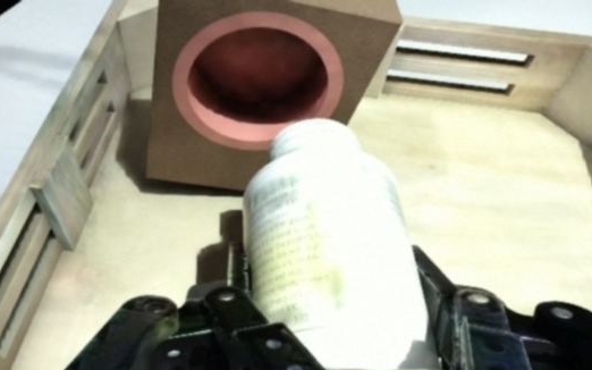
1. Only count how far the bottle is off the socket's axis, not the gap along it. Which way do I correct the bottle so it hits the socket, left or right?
left
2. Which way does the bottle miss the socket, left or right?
right
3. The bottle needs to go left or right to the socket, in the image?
Left
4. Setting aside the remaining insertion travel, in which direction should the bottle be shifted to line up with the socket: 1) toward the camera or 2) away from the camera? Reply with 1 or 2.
1
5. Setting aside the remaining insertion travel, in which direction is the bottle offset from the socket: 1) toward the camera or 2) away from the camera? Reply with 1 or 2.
2
